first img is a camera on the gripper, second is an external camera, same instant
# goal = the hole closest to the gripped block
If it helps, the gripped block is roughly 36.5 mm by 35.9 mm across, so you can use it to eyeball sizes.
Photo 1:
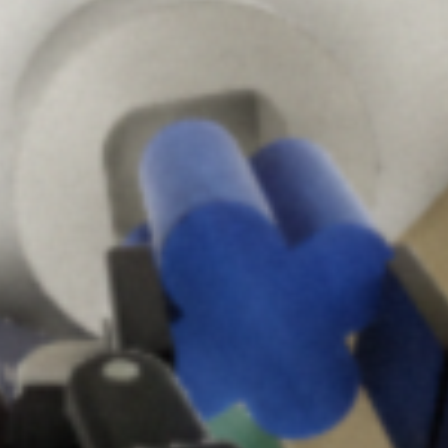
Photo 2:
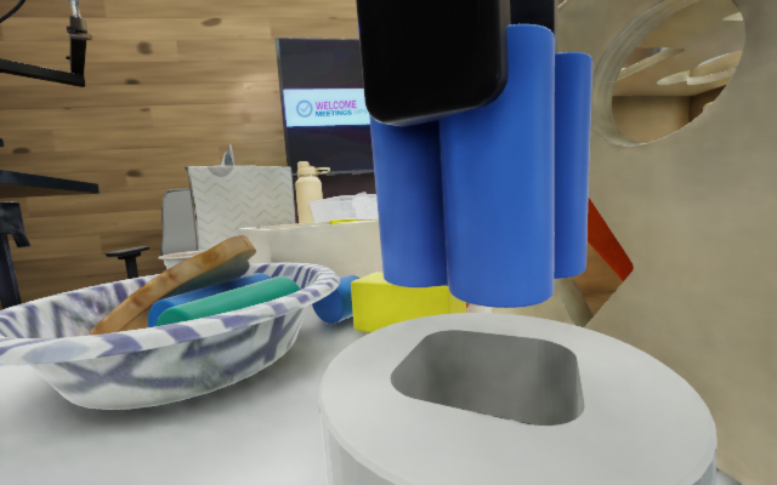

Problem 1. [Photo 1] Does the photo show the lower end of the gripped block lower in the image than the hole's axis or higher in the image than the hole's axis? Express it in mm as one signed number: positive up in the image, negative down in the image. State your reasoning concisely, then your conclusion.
Leading end at (227, 224), hole at (201, 189)
Gap along the axis ≈ 21.1 mm
Pushed straight in, it lands at (203, 187)
Its miss has a component of 1.5 px up in the image
Scale that way ≈ 4.89 px/mm
Offset = 1.5 / 4.89 = 0.3 mm
So: 0.3
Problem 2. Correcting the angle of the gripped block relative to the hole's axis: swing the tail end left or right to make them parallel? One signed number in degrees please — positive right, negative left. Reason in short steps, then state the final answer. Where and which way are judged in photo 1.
Leading end at (227, 224)
30 mm back along its center line: (255, 298)
If it were straight, that would be at (269, 291)
The difference has a component of 13.4 px left
At about 6.26 px/mm, that's 13.4 / 6.26 = 2.1 mm
Its tail end leans asin(2.1 / 30) = 4° that way, so its leading end points right
So: 4
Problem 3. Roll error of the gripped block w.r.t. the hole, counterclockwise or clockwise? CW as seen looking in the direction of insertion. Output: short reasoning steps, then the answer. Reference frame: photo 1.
Across its leading end, its midline runs from (129, 206) to (320, 242)
Matched to the hole, that would run from (128, 239) to (324, 210)
So it's rolled about 20° clockwise
So: clockwise
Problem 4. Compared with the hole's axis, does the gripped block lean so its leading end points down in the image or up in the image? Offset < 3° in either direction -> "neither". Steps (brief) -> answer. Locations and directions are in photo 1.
Leading end at (227, 224)
30 mm back along its center line: (255, 298)
If it were straight, that would be at (269, 291)
The difference has a component of 6.7 px down in the image
At about 6.02 px/mm, that's 6.7 / 6.02 = 1.1 mm
Its tail end leans asin(1.1 / 30) = 2° that way, so its leading end points up in the image
So: neither
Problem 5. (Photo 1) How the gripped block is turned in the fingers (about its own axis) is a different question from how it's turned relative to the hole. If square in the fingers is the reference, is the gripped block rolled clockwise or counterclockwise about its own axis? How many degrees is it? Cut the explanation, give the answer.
clockwise, 11°
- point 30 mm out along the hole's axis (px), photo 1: (235, 244)
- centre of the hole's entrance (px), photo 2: (485, 364)
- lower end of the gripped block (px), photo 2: (480, 271)
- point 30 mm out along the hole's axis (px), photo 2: (479, 231)
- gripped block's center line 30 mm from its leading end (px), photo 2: (475, 130)
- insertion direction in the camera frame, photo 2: [0.07, 0.99, 0.10]
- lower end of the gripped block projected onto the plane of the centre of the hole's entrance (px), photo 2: (484, 362)
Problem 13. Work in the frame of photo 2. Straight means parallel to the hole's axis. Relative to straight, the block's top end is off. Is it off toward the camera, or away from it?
toward
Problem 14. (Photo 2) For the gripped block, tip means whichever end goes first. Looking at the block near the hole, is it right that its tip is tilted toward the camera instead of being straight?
No
